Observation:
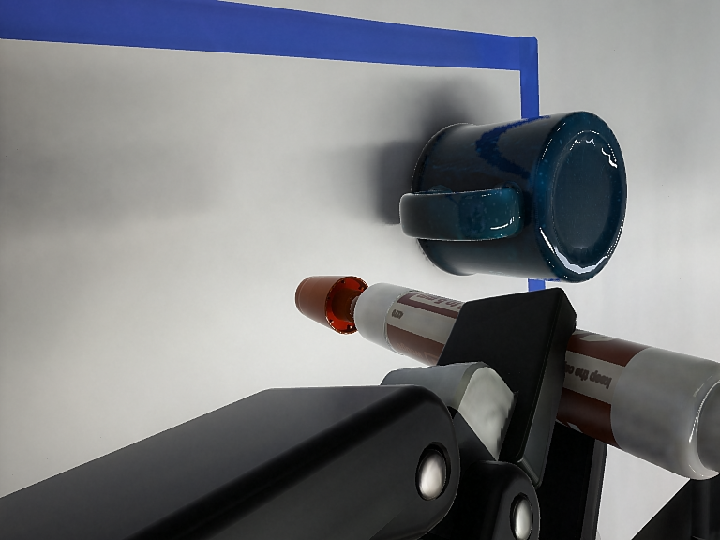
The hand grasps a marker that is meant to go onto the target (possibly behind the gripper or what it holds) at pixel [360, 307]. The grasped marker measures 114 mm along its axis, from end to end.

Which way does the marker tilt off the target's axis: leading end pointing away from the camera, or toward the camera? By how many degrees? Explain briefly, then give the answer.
If it were straight, the marker would be seen about 41° from end-on
It's seen about 33° from end-on
Its tail end leans 41 - 33 = 8° toward the camera, so its leading end points away from the camera
Answer: Away, 8 degrees
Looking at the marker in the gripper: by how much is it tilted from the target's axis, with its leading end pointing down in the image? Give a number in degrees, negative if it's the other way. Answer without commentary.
-3
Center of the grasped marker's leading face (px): (380, 312)
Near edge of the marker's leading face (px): (354, 306)
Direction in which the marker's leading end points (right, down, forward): [-0.49, -0.10, 0.87]
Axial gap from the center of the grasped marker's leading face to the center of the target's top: 10.3 mm
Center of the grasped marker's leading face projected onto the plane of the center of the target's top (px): (359, 307)
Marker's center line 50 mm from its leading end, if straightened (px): (525, 346)
